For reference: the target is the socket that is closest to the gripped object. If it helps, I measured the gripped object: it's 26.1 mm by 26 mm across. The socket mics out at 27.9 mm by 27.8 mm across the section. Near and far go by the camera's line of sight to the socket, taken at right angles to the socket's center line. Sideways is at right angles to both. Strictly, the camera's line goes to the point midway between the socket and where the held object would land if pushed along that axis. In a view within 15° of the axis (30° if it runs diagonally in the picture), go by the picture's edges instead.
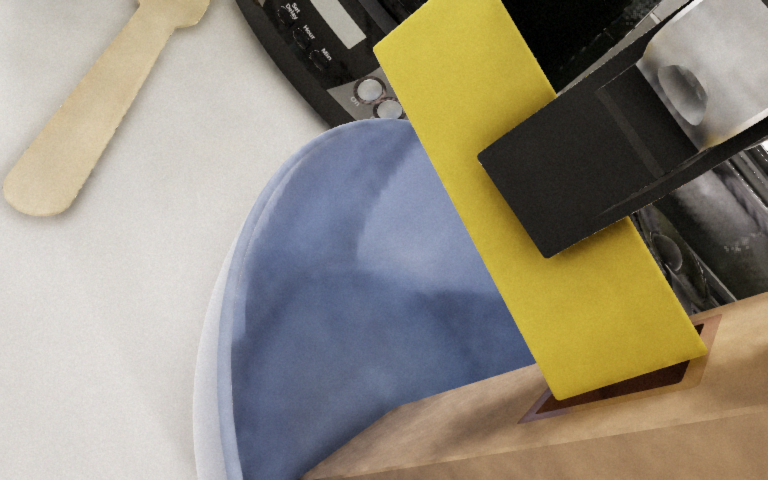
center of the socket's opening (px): [620, 368]
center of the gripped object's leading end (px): [625, 357]
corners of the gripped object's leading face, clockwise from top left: [568, 359], [686, 318], [710, 354], [556, 402]
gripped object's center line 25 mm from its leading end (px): [563, 245]
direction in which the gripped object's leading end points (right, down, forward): [0.43, 0.89, -0.16]
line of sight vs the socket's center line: 73.9 degrees
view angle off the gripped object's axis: 74.3 degrees
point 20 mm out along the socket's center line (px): [567, 279]
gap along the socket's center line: 1.5 mm
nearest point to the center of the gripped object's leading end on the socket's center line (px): [616, 361]
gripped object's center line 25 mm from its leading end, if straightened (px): [559, 247]
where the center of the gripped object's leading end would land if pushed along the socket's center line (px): [629, 364]
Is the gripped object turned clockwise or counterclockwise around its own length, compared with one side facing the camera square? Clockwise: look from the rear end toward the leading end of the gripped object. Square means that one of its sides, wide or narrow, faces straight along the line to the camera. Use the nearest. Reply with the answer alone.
clockwise
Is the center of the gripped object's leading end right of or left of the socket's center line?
right
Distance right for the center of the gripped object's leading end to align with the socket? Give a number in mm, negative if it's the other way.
-1.9
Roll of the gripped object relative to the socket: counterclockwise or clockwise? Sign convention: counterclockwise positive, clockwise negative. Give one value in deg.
16.8
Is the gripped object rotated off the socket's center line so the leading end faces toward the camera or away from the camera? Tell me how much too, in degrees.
away, 0.4 degrees
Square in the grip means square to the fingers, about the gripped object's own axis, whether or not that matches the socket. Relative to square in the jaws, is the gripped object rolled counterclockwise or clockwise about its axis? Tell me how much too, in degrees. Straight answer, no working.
counterclockwise, 0.1 degrees
